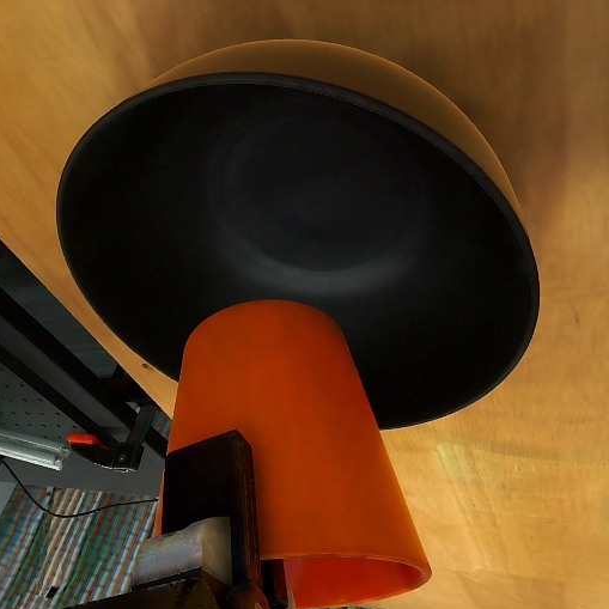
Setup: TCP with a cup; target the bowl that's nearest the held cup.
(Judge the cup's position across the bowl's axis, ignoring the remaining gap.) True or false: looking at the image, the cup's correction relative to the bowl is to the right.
False

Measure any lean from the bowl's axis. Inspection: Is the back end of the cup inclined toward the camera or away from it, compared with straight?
The back end is inclined 4° toward the camera.

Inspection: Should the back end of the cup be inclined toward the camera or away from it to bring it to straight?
The back end should be inclined 4° away from the camera.

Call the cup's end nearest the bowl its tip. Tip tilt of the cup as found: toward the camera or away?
As found, the tip is tilted 4° away from the camera.

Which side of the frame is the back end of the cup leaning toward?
Right

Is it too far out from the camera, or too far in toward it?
Too far out from the camera, 1.7 mm.
